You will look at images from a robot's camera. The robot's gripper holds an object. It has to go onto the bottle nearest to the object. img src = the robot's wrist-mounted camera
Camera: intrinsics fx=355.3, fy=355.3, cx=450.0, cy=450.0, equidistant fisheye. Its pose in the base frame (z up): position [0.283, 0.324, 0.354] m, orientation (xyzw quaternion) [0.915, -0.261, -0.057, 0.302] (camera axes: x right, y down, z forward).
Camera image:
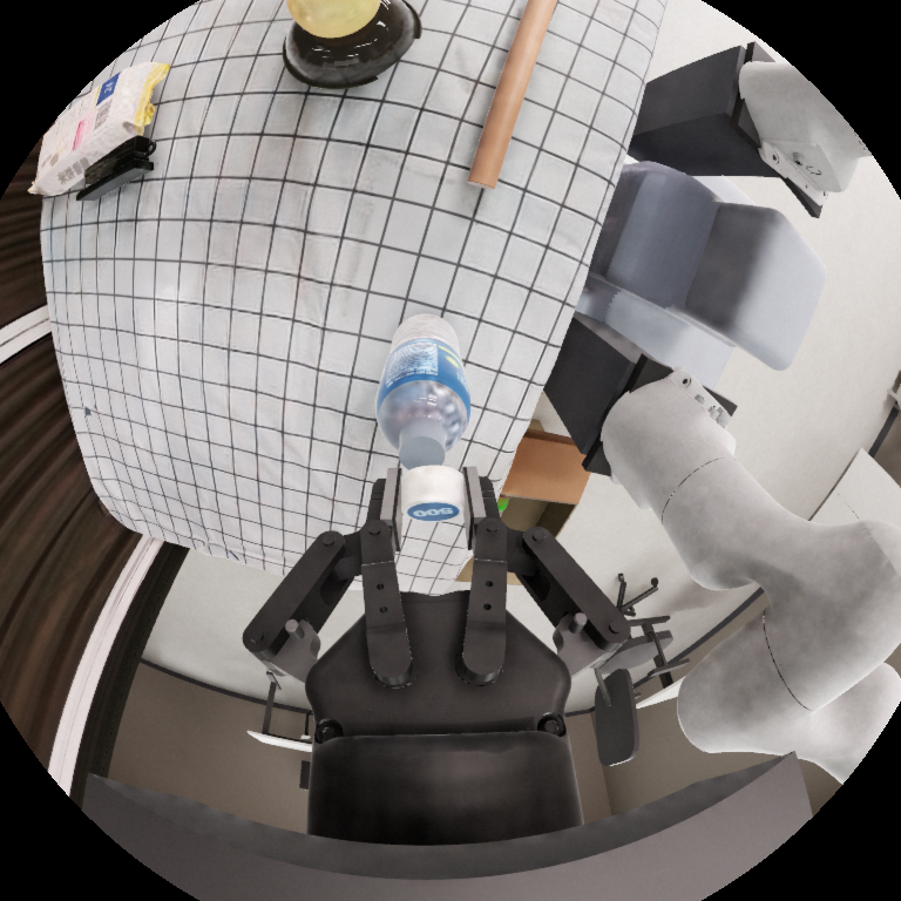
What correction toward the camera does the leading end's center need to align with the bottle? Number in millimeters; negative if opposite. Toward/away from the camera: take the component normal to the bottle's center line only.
-0.2
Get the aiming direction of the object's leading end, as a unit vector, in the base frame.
[0.21, 0.34, -0.92]
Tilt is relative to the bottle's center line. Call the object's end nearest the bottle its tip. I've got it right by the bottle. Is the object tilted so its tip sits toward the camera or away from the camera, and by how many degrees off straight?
Tip toward the camera, 24°
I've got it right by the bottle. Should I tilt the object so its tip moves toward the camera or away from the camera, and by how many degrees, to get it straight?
Tip away from the camera, 24°
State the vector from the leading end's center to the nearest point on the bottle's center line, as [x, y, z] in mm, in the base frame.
[-4.6, 2.7, 0.0]
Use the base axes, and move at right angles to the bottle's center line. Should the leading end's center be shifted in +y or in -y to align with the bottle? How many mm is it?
+y, 2.7 mm
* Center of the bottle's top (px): [422, 455]
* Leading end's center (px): [432, 480]
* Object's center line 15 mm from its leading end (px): [433, 508]
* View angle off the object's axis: 64°
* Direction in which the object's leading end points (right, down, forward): [-0.05, -0.86, 0.51]
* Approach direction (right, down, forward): [-0.05, -0.58, 0.81]
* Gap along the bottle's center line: 20.6 mm
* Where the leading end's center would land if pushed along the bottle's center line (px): [431, 455]
